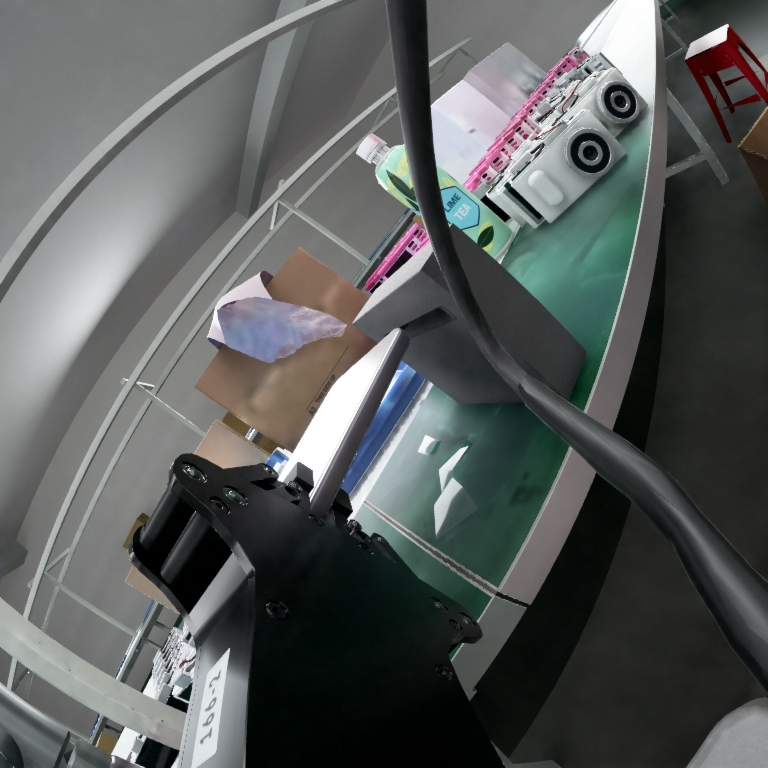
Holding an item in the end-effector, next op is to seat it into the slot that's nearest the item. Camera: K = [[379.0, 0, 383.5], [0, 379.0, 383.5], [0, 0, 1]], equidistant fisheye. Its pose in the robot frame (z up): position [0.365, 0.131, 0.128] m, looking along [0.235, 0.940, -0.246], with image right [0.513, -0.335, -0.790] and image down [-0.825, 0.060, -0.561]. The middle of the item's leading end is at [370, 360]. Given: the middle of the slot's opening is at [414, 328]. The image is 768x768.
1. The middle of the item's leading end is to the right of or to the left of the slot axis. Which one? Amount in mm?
Left, 11.4 mm

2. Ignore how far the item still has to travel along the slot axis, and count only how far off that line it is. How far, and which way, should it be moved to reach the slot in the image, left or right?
11.4 mm right

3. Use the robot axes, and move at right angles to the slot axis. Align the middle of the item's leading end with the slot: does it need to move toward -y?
Yes

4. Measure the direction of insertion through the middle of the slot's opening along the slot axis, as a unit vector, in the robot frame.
[1.00, 0.00, 0.00]

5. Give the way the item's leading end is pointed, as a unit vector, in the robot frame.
[0.91, 0.42, -0.03]

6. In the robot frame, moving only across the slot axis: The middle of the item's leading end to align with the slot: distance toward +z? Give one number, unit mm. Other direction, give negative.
-10.5

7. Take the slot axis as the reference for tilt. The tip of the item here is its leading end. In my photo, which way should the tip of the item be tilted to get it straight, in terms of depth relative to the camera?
Toward the camera

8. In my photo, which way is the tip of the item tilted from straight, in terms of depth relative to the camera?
Away from the camera

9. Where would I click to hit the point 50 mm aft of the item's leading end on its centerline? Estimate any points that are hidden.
[331, 429]

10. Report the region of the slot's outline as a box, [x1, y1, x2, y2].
[384, 307, 454, 344]

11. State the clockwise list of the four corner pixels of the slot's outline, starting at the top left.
[384, 335], [439, 307], [454, 319], [395, 344]

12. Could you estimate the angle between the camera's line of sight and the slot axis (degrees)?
67 degrees

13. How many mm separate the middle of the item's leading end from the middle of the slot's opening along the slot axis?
29.3 mm

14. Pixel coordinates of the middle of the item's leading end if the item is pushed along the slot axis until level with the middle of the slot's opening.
[396, 319]
